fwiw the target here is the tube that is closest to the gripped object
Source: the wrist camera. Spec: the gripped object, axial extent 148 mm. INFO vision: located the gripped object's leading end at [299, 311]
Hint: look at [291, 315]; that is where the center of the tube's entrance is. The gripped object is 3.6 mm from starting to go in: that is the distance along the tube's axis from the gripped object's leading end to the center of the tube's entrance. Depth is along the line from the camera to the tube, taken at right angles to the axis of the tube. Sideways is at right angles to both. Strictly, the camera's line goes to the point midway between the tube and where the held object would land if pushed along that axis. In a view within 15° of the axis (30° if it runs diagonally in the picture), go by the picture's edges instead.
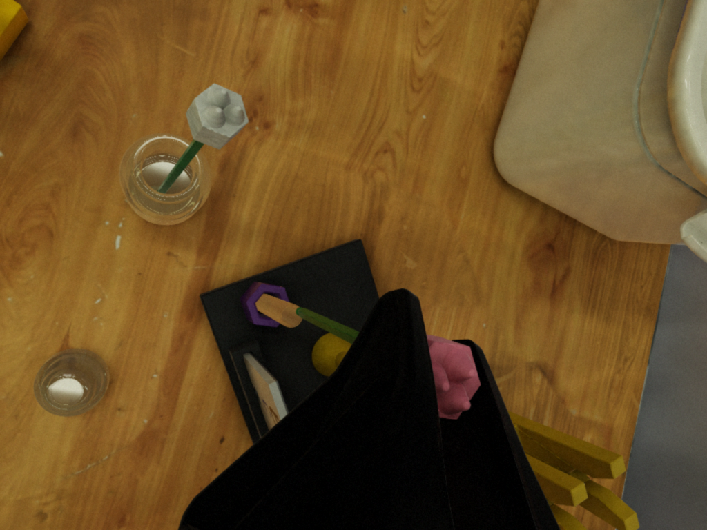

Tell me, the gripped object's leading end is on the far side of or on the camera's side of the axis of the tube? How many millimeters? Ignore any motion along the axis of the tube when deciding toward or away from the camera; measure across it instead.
far side, 1.6 mm

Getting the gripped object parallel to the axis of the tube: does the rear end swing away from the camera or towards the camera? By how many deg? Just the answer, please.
away, 0.3 degrees

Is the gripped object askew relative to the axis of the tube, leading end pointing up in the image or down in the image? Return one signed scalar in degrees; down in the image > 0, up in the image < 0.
-1.1

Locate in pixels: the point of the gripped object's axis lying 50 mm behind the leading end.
[329, 325]

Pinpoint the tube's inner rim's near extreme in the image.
[282, 312]

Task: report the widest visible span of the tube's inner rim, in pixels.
20 px

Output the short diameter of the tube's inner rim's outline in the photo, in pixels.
19 px

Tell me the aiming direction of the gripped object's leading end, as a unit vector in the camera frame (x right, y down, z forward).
[-0.37, -0.04, 0.93]

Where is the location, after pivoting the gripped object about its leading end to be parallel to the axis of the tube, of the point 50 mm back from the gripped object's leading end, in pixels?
[331, 323]

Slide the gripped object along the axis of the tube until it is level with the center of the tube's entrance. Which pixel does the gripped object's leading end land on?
[297, 310]

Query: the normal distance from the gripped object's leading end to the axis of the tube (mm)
4.2 mm
